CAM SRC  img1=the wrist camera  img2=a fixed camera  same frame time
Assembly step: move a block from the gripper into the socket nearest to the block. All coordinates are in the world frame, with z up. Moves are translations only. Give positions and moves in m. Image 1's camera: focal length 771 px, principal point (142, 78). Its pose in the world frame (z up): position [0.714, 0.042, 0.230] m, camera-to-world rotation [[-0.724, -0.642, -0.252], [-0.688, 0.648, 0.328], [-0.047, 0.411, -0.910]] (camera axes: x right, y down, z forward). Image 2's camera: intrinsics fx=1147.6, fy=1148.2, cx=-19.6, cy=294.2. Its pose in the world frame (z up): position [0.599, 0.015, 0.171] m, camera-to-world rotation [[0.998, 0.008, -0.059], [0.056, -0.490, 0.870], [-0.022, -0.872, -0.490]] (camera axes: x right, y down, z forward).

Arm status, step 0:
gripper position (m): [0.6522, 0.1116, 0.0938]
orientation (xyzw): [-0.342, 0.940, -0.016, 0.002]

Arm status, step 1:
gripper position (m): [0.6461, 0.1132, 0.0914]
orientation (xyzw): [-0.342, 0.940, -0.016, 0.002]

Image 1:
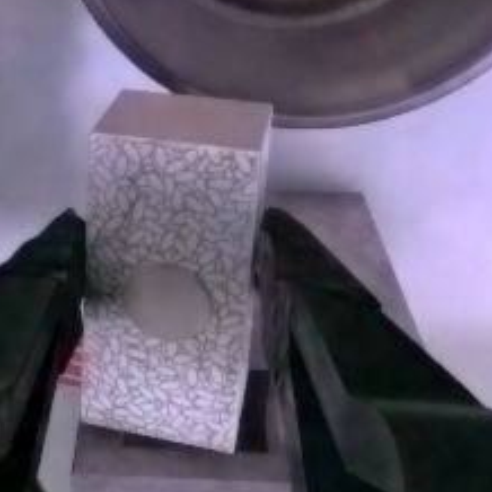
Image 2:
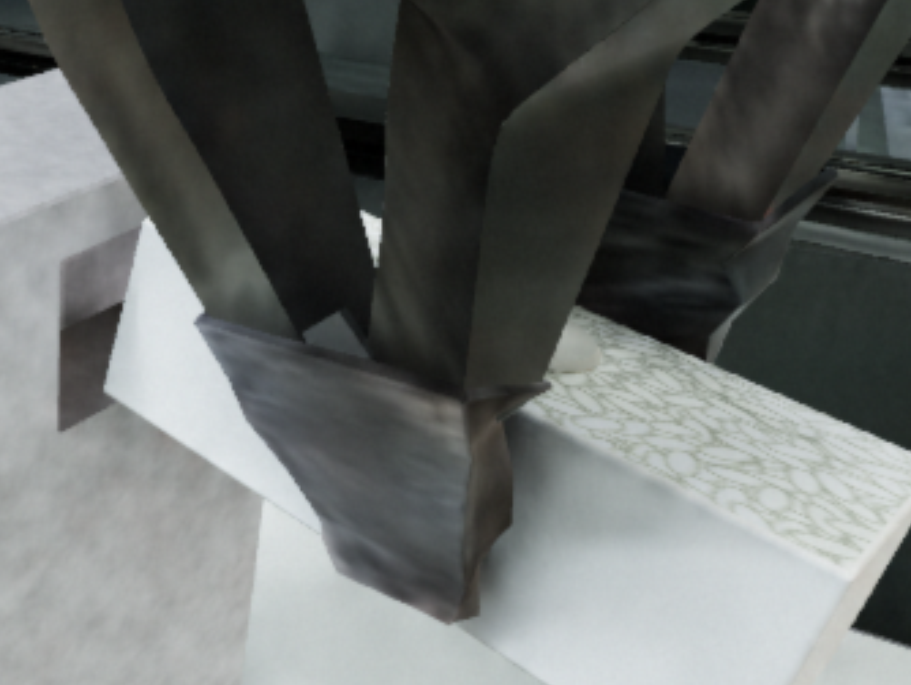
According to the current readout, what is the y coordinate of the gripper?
0.1132 m
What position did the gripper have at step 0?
[0.6522, 0.1116, 0.0938]
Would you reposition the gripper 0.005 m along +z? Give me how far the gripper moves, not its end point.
[0.0000, 0.0000, 0.0050]
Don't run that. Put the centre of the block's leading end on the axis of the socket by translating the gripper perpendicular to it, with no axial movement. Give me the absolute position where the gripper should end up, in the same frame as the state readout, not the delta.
[0.6406, 0.1081, 0.0916]
